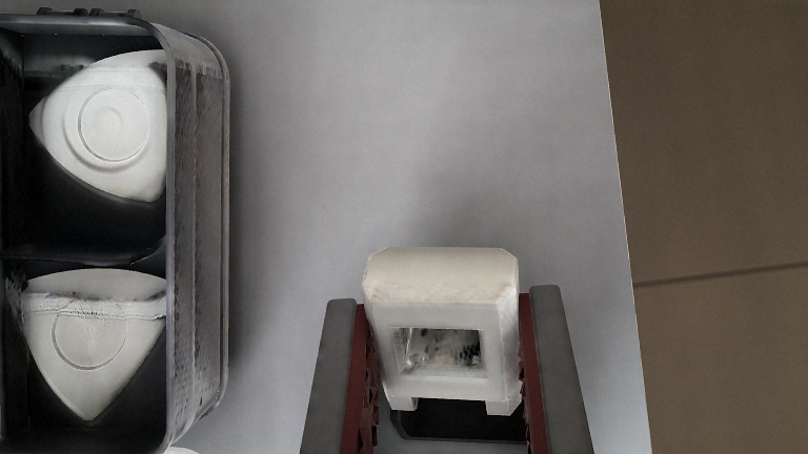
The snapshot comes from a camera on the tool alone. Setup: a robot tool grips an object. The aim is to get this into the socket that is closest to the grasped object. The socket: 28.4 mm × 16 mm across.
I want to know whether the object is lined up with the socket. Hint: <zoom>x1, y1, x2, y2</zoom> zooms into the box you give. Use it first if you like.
<zoom>300, 124, 630, 454</zoom>
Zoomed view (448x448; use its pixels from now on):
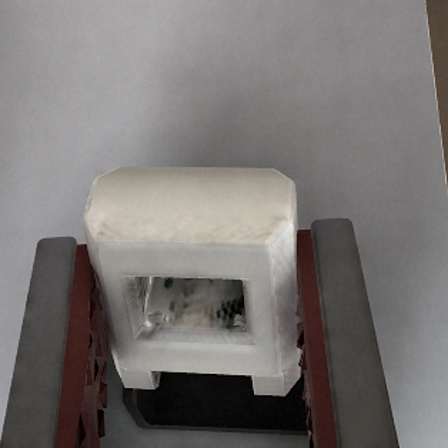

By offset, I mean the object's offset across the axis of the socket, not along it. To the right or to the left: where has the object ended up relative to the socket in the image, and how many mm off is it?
To the left, 2.8 mm

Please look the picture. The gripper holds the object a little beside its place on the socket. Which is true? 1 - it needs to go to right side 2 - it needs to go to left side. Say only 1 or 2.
1

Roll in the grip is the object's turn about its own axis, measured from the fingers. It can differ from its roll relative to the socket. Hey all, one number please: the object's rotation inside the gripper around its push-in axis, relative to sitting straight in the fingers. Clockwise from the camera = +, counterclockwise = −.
7°

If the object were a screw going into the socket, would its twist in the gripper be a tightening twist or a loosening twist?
It would be a tightening twist of 7 degrees.

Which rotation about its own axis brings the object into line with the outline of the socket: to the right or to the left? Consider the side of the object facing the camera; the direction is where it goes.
Right

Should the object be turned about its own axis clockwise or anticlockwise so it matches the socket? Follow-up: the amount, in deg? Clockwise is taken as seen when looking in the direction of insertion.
Anticlockwise, 6 deg

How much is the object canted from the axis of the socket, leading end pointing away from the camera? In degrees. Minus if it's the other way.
5

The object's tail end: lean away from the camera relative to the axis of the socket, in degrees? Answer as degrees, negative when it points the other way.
-5

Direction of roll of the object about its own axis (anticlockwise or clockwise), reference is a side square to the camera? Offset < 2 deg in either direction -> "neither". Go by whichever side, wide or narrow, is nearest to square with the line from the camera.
Clockwise

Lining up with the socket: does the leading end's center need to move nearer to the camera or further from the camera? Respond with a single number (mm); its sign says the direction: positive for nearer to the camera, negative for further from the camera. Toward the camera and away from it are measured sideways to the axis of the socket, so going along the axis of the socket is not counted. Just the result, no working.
-0.5

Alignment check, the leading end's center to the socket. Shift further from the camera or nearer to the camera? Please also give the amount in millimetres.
Further, 0.5 mm
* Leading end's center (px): (210, 366)
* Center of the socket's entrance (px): (228, 385)
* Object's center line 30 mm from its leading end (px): (189, 219)
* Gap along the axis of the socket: 4.3 mm
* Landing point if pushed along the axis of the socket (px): (209, 387)
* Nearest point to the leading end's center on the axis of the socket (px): (229, 365)
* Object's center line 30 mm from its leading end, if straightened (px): (215, 206)
